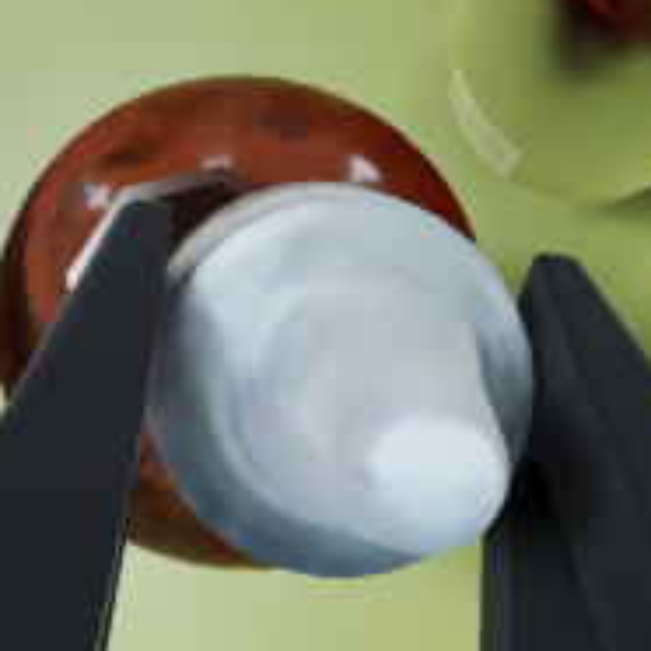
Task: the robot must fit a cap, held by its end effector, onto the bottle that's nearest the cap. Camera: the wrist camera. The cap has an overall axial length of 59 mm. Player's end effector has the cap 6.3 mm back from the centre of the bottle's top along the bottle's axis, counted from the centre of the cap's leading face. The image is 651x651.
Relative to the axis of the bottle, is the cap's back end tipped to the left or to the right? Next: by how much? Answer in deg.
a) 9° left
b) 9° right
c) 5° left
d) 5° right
b
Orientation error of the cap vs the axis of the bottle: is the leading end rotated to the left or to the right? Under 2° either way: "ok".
left
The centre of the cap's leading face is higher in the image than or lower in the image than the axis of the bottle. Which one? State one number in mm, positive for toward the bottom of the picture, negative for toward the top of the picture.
+5.3
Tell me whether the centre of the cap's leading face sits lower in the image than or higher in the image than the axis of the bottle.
lower
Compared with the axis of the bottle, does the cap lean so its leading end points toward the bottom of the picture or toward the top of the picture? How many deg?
up, 9°
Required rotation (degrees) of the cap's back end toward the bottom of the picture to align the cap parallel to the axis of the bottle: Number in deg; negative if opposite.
-9
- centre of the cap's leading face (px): [314, 359]
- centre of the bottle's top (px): [200, 298]
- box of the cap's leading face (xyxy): [137, 182, 488, 531]
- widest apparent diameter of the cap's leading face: 355 px
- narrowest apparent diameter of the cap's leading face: 347 px
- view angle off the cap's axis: 9°
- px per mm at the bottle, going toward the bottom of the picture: 12.1
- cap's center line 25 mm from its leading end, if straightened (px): [290, 342]
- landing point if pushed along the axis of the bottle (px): [319, 362]
